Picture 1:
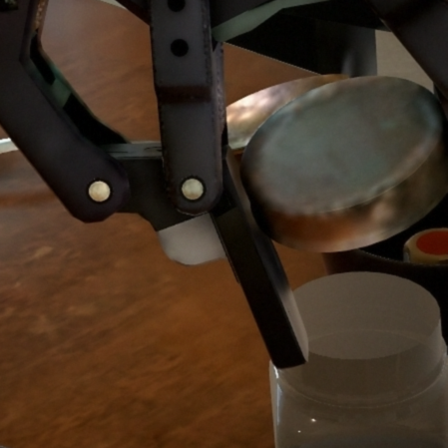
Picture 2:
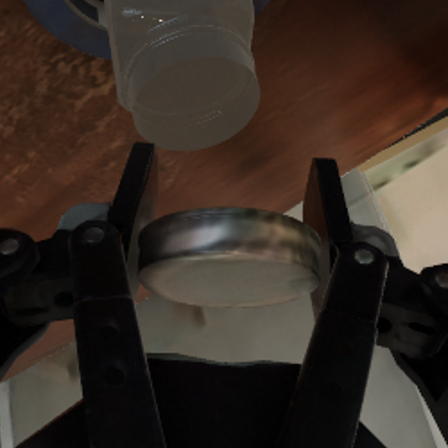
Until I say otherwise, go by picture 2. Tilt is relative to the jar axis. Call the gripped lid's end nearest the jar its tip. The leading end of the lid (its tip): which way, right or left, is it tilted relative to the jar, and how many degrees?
Right, 16°
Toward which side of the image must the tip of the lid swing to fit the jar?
Left
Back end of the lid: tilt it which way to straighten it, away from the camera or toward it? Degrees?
Toward the camera, 6°
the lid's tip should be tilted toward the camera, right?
no
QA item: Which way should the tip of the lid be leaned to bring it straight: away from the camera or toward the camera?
The tip should be leaned 6° away from the camera.
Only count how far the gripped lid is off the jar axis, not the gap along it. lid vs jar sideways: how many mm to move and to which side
2 mm, right
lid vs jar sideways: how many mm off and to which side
2 mm, left
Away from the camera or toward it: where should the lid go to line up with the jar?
Toward it
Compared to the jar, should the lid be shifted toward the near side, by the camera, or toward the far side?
Toward the near side, 9 mm.
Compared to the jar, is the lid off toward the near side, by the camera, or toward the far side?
Toward the far side, 9 mm.
